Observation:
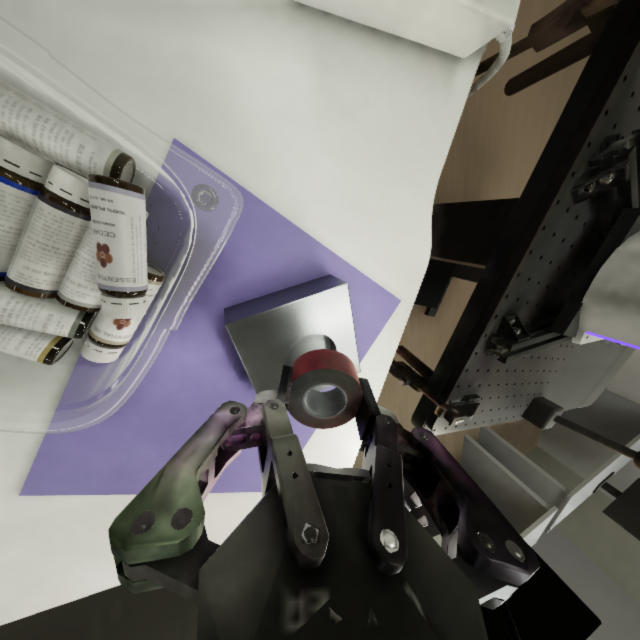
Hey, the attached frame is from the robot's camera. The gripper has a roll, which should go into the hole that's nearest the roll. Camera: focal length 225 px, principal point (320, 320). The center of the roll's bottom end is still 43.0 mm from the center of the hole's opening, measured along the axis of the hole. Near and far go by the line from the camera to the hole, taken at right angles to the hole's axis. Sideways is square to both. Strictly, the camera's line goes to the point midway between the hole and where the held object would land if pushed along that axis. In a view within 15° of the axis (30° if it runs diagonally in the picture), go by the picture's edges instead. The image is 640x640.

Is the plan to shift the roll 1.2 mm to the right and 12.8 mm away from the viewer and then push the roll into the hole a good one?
No. Tilt the roll's rear end 18° to the right and 9° away from the viewer, pivoting on its leading end. Then make that move, and slide it straight in.
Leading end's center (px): (322, 377)
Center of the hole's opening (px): (311, 358)
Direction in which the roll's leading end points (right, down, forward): [-0.04, -0.40, 0.92]
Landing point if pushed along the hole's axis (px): (304, 350)
